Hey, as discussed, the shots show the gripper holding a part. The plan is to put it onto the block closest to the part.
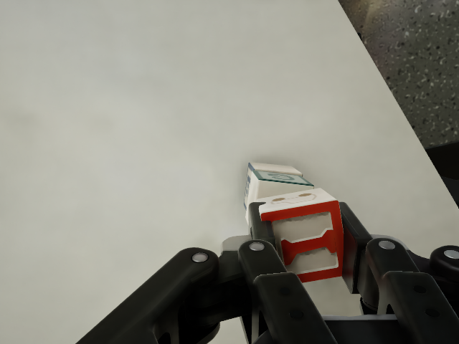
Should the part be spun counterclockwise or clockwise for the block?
Clockwise
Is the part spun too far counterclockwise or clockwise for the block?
Counterclockwise
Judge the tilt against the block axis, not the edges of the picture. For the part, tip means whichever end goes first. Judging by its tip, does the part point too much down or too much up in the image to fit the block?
down
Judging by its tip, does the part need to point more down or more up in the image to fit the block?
up
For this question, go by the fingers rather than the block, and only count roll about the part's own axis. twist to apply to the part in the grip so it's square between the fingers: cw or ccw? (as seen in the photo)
cw
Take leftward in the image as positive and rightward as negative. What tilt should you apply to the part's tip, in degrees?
4°
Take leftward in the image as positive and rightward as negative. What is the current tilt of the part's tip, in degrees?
-4°
